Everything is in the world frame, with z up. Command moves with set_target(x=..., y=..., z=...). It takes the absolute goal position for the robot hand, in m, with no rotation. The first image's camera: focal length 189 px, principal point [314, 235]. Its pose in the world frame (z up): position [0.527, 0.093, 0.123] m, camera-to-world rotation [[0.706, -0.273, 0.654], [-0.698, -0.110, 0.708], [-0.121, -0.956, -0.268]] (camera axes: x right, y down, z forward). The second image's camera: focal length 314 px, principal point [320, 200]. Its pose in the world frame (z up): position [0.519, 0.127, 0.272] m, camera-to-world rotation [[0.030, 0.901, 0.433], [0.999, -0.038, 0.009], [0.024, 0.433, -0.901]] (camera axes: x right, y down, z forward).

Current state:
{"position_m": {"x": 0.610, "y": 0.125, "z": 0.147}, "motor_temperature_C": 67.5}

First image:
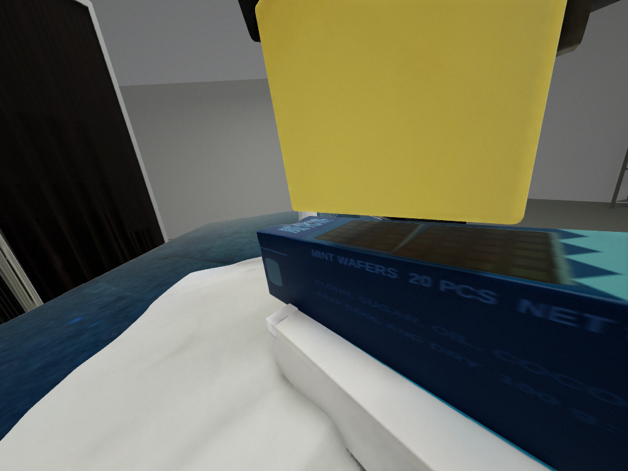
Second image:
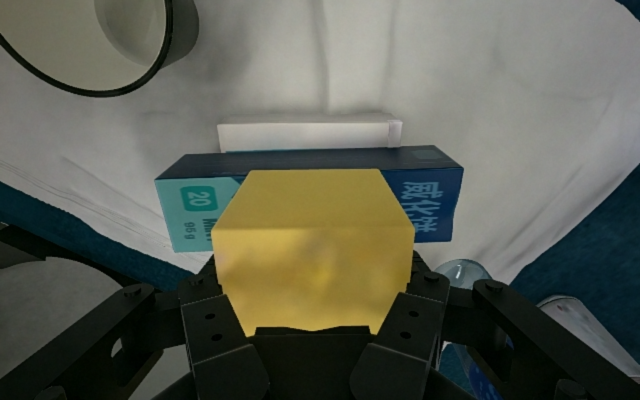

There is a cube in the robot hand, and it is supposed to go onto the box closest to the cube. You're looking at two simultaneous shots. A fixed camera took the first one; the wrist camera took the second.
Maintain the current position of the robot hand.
set_target(x=0.610, y=0.125, z=0.147)

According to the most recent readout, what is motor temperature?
67.5 C
